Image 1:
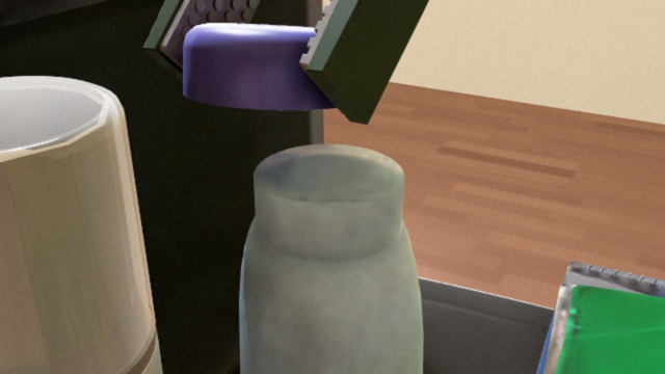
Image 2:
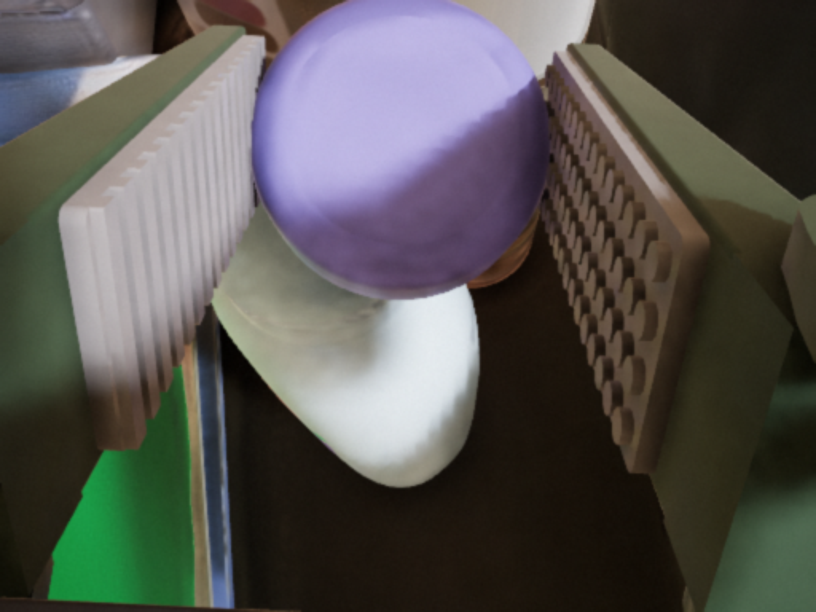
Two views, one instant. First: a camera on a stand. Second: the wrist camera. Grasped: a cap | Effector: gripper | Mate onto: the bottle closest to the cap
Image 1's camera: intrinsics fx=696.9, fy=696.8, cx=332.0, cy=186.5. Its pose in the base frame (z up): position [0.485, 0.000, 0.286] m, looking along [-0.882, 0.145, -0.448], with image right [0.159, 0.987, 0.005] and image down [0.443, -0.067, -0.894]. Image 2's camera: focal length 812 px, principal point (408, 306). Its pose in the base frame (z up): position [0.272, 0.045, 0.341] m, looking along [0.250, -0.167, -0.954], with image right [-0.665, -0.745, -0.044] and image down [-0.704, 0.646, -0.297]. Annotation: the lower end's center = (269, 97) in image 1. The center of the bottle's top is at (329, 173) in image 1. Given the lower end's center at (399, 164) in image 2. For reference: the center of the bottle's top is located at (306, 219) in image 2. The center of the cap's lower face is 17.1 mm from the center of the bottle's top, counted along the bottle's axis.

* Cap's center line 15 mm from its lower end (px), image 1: (271, 36)
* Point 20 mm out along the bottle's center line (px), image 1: (329, 97)
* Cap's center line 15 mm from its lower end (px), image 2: (401, 133)
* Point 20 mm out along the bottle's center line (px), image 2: (285, 166)
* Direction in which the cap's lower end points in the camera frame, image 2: [-0.03, 0.10, 0.99]
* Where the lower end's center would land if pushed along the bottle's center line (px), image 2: (404, 209)
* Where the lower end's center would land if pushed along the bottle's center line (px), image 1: (271, 160)
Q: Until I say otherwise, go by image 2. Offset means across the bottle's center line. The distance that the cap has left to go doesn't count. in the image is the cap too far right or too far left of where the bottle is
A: too far right
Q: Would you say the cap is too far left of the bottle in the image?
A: No
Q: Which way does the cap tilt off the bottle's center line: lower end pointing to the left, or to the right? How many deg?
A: Left, 1.1 degrees
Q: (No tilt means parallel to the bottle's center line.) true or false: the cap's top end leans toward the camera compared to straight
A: true
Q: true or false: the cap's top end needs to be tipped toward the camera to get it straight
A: false
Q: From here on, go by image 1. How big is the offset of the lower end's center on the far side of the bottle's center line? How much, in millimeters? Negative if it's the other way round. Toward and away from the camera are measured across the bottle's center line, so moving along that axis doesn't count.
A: 8.7
